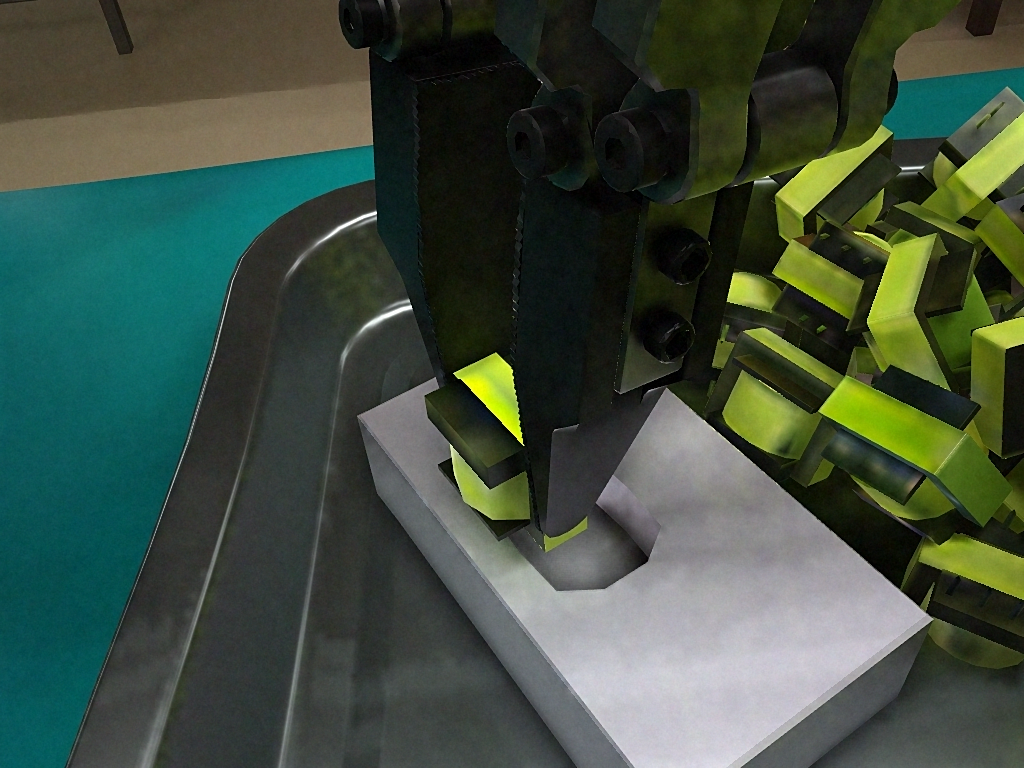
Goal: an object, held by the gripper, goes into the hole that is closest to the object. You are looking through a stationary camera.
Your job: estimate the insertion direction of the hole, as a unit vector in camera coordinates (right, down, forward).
[0.06, 0.71, 0.70]

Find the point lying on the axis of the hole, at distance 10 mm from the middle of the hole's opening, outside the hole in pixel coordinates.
x=573, y=477

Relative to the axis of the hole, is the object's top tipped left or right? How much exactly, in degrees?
Right, 1°

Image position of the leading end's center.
x=520, y=488

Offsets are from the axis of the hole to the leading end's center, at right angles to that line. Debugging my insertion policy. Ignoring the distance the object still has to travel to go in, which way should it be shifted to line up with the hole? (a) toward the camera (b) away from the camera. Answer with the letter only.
a

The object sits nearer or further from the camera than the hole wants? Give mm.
Further, 3.4 mm.

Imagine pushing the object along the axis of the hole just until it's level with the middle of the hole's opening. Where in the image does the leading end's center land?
x=521, y=504

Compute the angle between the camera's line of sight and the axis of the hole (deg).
37°

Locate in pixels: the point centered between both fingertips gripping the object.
x=516, y=485

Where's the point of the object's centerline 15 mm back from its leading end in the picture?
x=515, y=420

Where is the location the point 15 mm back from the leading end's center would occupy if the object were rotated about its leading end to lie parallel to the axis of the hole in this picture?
x=514, y=422

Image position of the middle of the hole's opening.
x=574, y=518

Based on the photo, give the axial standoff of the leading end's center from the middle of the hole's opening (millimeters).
3.9 mm
